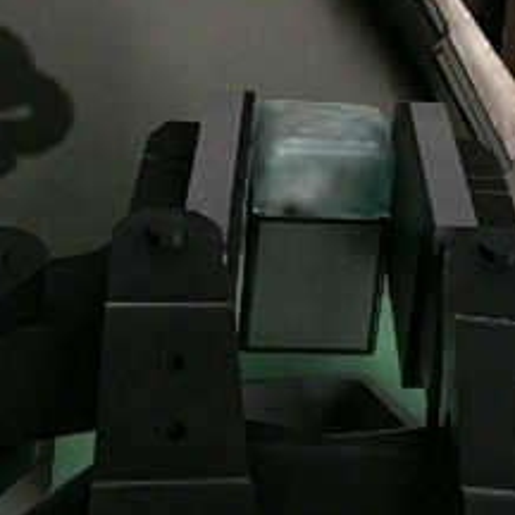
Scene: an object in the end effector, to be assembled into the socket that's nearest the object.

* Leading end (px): (302, 324)
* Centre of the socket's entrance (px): (310, 406)
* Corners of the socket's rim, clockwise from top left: (216, 386), (357, 376), (408, 427), (256, 441)
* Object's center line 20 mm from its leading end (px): (316, 199)
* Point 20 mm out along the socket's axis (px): (323, 266)
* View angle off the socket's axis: 69 degrees
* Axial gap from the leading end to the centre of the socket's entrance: 9.5 mm
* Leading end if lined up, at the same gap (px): (316, 340)
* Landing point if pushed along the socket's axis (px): (296, 388)
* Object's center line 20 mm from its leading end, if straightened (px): (315, 188)
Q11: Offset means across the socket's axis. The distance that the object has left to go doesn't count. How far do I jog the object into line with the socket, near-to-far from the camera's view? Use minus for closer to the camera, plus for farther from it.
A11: -6.3 mm
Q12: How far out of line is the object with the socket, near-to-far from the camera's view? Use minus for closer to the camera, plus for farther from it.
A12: +6.3 mm
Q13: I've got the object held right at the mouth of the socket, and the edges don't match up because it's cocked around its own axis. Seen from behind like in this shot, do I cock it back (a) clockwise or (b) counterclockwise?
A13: b
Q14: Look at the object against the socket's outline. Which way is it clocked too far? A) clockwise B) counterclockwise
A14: A
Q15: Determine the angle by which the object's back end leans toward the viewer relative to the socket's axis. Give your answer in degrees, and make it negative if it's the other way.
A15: 13
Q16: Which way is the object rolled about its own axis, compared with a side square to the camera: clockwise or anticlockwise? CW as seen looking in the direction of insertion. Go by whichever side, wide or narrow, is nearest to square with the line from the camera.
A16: Anticlockwise
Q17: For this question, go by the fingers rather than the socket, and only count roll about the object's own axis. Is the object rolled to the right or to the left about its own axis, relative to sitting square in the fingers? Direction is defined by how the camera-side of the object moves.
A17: Right
